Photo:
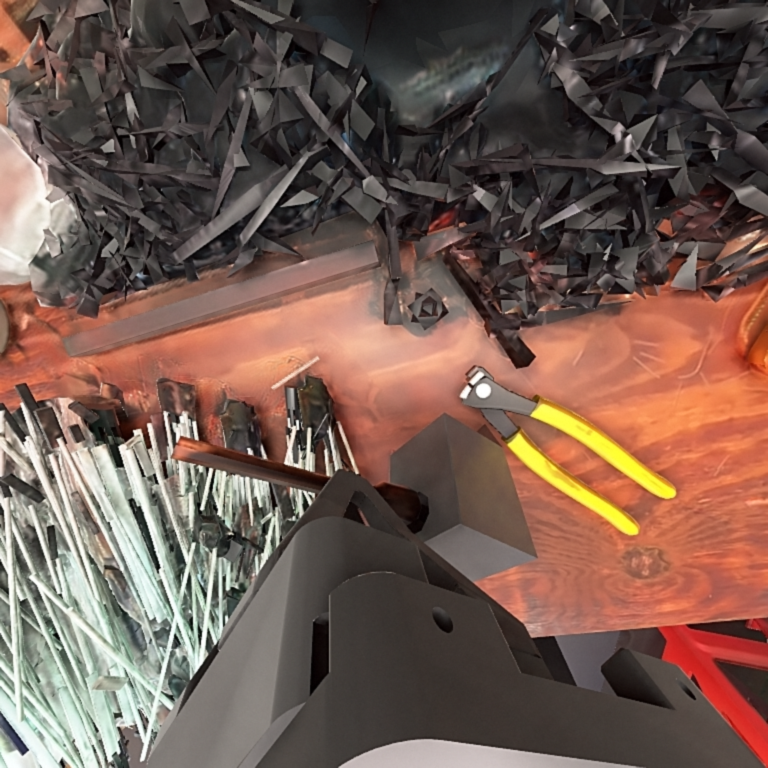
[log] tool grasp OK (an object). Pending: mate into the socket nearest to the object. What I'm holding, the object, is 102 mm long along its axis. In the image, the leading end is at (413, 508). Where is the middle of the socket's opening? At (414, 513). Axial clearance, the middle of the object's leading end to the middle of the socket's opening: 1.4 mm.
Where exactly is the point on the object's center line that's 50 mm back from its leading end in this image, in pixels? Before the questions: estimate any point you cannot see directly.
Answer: (318, 483)
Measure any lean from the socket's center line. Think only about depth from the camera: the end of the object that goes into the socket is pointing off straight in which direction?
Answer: Away from the camera
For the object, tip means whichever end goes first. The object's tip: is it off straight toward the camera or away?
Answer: Away, by 3.2°.
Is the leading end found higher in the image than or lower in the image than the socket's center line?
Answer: higher
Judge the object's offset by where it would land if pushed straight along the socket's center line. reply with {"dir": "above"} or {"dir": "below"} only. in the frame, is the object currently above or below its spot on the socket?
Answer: {"dir": "above"}
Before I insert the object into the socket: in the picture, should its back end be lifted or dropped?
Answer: Lifted
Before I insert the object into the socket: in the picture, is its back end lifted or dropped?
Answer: Dropped
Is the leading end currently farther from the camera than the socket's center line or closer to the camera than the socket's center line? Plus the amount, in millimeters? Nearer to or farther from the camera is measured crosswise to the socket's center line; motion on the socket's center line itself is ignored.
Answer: farther, 0.5 mm
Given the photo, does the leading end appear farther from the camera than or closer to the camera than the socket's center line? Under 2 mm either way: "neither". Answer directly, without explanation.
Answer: neither
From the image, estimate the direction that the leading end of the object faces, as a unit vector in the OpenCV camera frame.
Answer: [0.81, 0.37, 0.45]
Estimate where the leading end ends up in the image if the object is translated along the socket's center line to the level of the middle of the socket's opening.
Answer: (415, 509)
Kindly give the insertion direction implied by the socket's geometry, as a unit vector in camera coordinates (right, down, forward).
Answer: [0.80, 0.48, 0.37]
